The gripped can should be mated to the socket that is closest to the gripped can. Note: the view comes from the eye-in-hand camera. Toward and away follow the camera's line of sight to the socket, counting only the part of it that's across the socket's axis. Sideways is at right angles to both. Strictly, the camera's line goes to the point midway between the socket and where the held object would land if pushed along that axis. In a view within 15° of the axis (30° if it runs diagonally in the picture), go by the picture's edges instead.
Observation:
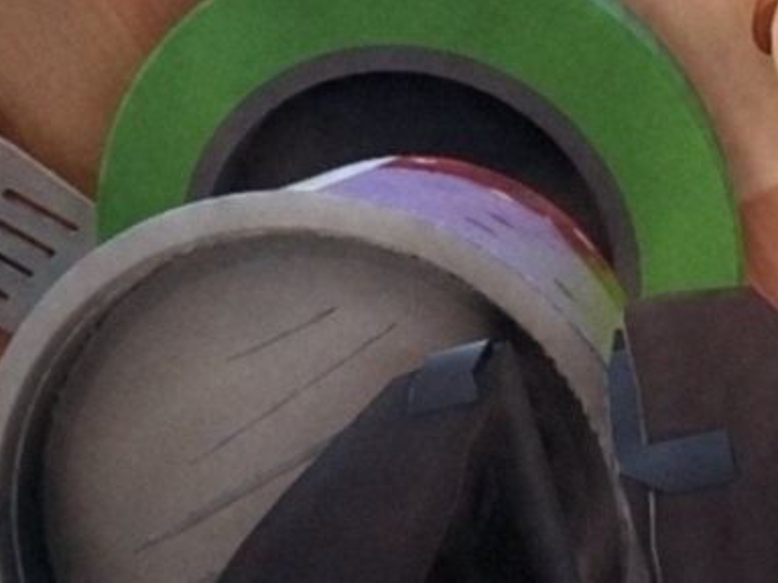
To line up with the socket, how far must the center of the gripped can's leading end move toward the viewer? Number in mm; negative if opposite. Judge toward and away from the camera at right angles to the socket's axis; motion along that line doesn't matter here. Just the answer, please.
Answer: 2.6
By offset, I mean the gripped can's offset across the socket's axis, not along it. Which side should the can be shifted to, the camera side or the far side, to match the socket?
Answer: The camera side, 2.6 mm.
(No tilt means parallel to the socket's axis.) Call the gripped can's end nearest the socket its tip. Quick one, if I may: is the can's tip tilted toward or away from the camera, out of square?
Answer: Away
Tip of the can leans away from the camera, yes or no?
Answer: Yes
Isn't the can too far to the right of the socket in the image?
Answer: Yes
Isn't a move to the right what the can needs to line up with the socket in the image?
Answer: No
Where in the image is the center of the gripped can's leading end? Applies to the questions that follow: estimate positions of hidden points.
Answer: [415, 381]
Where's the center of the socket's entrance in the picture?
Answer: [401, 277]
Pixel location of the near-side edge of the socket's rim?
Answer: [489, 93]
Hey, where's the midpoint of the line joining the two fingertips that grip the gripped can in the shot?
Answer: [602, 452]
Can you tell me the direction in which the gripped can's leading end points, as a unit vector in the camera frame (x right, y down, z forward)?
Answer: [0.17, -0.11, 0.98]
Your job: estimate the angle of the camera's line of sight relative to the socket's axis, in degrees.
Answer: 27
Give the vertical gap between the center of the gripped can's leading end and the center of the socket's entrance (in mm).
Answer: 21.5
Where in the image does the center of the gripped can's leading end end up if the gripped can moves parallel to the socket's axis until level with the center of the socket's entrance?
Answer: [443, 314]
